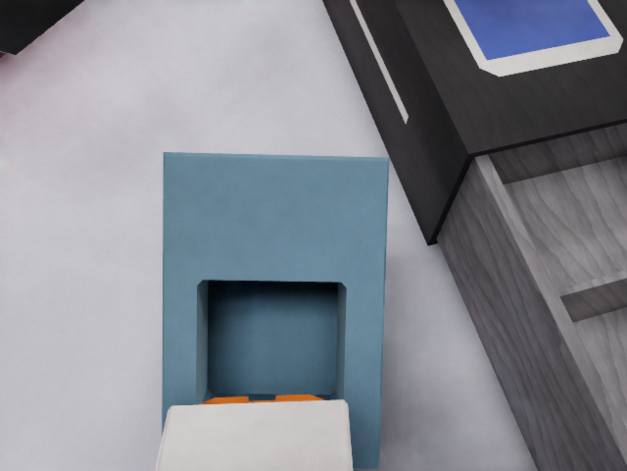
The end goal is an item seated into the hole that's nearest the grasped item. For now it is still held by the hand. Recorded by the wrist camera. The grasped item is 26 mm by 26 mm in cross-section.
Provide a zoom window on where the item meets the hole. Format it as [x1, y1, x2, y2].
[140, 171, 440, 471]
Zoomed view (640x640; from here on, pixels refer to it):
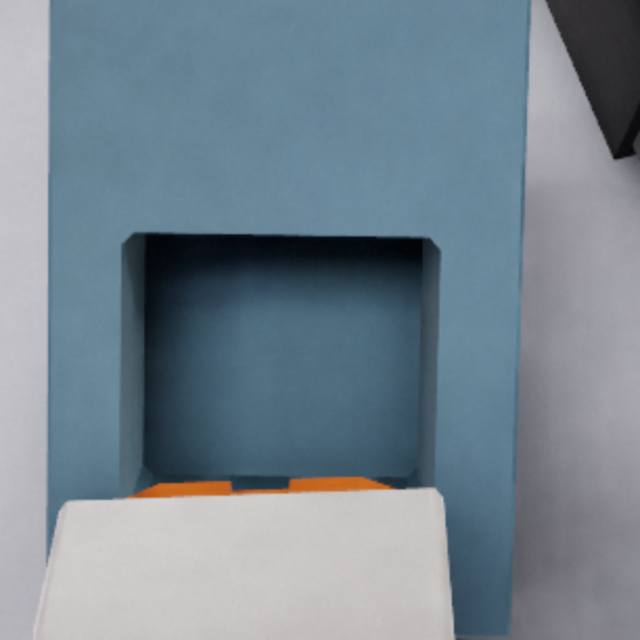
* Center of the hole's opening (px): [279, 391]
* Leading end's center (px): [267, 551]
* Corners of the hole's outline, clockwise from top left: [121, 232], [441, 237], [432, 546], [118, 544]
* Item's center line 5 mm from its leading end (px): [264, 603]
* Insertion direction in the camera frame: [-0.04, -0.09, 1.00]
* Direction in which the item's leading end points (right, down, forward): [-0.02, -0.52, 0.86]
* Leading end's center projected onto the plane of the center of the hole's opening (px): [272, 488]
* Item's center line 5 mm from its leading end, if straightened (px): [265, 576]
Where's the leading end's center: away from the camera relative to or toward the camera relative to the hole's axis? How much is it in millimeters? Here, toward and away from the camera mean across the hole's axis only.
8.5 mm away
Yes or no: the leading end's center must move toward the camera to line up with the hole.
Yes
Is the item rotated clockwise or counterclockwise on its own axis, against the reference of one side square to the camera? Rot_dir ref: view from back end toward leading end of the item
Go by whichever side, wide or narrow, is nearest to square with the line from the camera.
Counterclockwise
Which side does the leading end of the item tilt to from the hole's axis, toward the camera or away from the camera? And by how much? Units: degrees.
26° toward
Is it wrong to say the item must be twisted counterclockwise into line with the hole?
Yes
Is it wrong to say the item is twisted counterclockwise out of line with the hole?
No
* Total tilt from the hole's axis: 26°
